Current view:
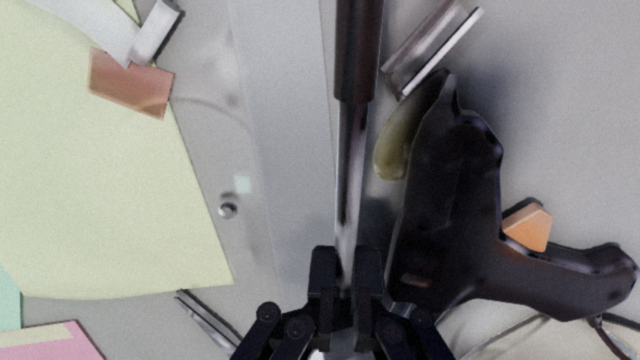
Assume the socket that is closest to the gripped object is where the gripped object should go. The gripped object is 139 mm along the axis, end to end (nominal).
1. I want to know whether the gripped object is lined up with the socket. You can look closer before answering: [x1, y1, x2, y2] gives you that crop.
[270, 240, 380, 350]
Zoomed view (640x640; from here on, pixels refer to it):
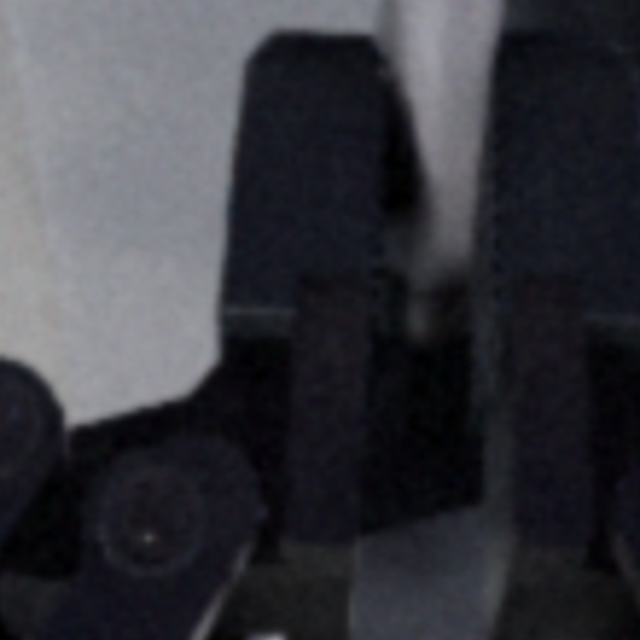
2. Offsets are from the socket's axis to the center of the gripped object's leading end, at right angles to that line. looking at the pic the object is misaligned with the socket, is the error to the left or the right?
to the left
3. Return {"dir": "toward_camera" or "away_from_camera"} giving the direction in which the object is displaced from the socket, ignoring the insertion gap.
{"dir": "away_from_camera"}
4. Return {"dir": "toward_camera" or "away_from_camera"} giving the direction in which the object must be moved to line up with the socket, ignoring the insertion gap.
{"dir": "toward_camera"}
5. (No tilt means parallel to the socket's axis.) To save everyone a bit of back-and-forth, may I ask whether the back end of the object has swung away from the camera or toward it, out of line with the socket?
Away
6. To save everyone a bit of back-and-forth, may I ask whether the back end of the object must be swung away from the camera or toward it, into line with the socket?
Toward
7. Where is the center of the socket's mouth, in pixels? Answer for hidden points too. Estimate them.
(440,392)
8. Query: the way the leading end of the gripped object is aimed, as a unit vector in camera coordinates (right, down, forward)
[0.01, 0.78, 0.63]
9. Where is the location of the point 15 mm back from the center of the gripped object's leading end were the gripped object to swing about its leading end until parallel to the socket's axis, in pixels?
(423,203)
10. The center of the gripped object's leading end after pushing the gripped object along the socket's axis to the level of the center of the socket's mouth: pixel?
(419,349)
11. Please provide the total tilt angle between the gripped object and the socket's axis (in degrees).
8
